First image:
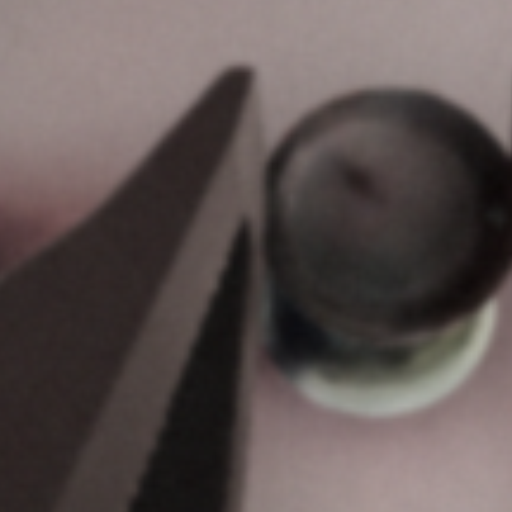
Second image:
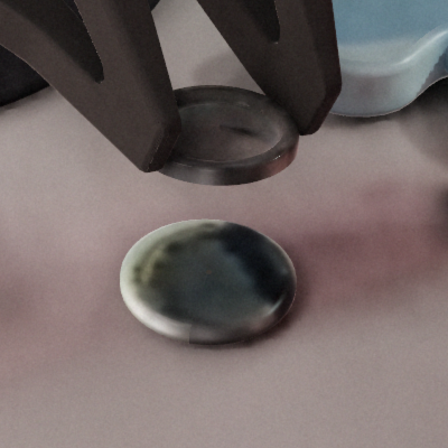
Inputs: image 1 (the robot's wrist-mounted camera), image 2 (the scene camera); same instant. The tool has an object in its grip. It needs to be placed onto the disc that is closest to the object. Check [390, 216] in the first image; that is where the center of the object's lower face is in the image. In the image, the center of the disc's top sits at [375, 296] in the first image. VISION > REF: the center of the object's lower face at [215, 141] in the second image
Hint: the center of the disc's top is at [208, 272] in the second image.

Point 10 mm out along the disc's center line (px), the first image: [379, 273]
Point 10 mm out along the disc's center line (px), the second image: [210, 227]
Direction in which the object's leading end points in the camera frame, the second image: [-0.04, 0.80, 0.59]
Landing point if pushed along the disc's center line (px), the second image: [209, 273]
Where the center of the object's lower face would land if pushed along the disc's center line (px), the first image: [375, 293]

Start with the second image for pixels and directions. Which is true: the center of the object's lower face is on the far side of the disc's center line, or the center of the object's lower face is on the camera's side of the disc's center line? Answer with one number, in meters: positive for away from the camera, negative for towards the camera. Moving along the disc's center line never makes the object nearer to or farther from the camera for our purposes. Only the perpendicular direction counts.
0.000

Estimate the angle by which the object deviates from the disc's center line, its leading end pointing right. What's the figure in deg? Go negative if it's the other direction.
0

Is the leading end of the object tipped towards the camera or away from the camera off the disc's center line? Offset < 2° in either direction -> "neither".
Towards
